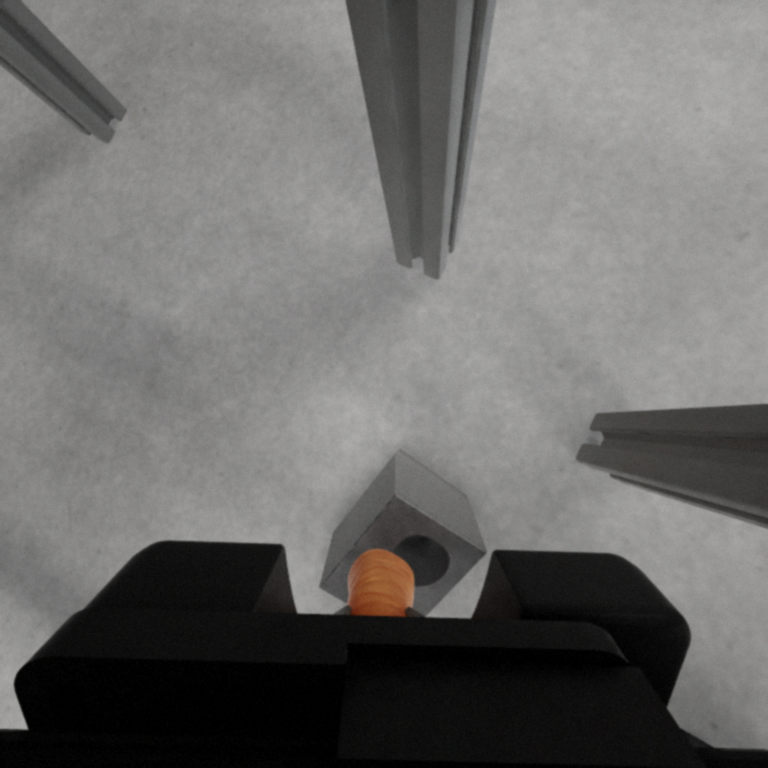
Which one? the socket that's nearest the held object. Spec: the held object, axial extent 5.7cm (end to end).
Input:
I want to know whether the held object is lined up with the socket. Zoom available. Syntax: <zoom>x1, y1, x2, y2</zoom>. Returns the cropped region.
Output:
<zoom>270, 430, 490, 650</zoom>
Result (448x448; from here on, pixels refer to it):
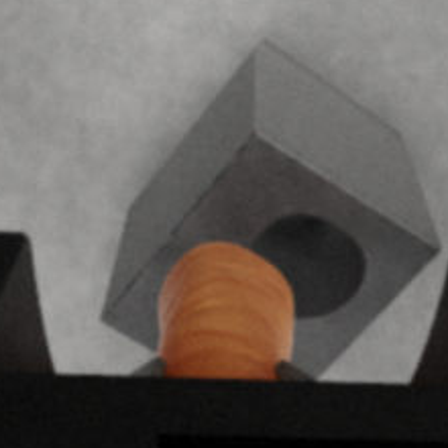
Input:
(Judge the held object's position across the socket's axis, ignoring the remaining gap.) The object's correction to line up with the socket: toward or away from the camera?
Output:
Away
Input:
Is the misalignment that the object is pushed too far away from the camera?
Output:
No
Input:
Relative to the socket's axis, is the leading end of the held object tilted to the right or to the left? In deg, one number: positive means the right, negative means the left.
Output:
-1
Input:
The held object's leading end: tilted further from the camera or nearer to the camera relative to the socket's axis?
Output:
Further
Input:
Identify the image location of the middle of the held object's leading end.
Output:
x=223, y=299
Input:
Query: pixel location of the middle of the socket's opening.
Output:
x=301, y=267
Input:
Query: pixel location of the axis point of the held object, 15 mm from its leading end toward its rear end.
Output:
x=221, y=351
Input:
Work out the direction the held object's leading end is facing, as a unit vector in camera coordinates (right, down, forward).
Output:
[0.02, -0.18, 0.98]
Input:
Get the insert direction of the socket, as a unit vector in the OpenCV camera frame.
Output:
[0.03, -0.27, 0.96]
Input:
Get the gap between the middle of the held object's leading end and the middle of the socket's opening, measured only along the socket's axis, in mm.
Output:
21 mm
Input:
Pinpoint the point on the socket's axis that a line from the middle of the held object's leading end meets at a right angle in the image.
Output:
x=307, y=337
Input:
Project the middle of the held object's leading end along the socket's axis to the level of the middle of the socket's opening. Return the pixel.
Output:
x=227, y=233
